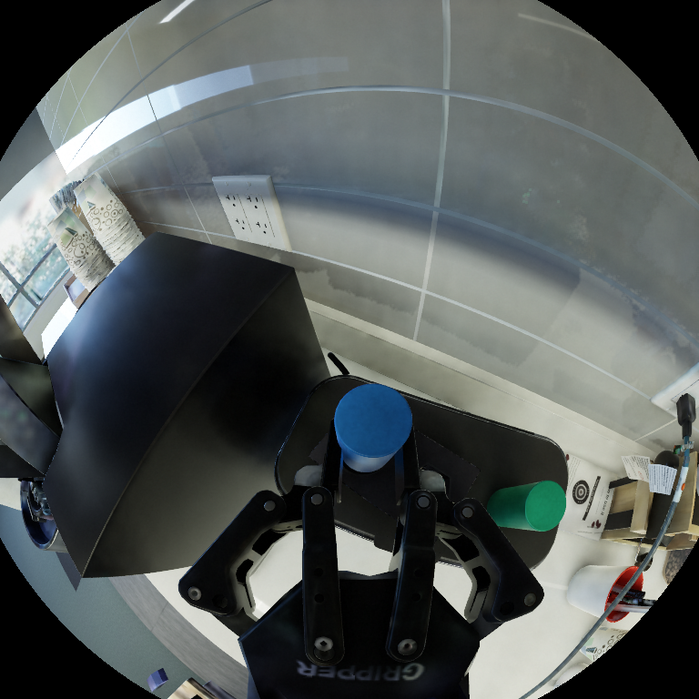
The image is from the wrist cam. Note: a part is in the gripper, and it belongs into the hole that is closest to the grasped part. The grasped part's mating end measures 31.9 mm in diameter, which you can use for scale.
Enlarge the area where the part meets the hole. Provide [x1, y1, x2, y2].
[300, 400, 410, 510]
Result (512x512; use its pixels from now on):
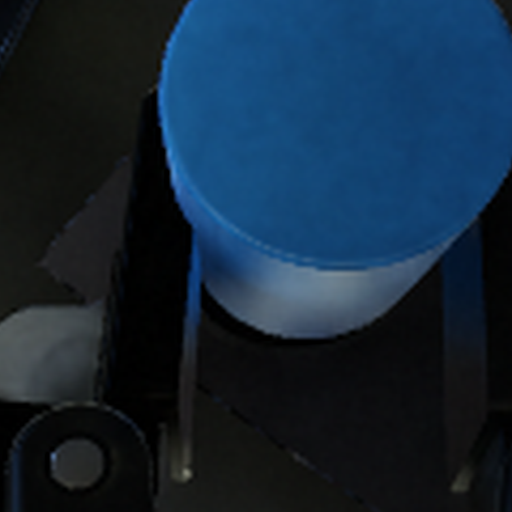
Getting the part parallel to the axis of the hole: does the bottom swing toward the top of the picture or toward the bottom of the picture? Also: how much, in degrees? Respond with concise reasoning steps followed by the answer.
Bottom at (309, 221)
50 mm back along its center line: (336, 127)
If it were straight, that would be at (286, 116)
The difference has a component of 11.7 px toward the bottom of the picture
At about 10.3 px/mm, that's 11.7 / 10.3 = 1.1 mm
Its back end leans asin(1.1 / 50) = 1° that way, so its bottom points toward the top of the picture
So: 1° down
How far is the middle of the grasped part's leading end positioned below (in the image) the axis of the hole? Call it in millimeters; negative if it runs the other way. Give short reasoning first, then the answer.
Bottom at (309, 221), hole at (293, 226)
Gap along the axis ≈ 6.4 mm
Pushed straight in, it lands at (311, 230)
Its miss has a component of 4.1 px toward the bottom of the picture
Scale that way ≈ 7.18 px/mm
Offset = 4.1 / 7.18 = 0.6 mm
So: 0.6
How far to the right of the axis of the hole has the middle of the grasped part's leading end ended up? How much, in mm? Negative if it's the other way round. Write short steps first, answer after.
Bottom at (309, 221), hole at (293, 226)
Gap along the axis ≈ 6.4 mm
Pushed straight in, it lands at (311, 230)
Its miss has a component of 17.4 px right
Scale that way ≈ 7.53 px/mm
Offset = 17.4 / 7.53 = 2.3 mm
So: 2.3
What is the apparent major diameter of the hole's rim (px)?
250
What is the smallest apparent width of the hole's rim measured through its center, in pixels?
234
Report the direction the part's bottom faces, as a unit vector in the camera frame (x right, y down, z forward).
[0.01, 0.51, 0.86]
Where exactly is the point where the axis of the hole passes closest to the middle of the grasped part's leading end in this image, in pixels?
(290, 217)
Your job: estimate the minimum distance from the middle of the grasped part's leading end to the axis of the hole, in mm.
2.4
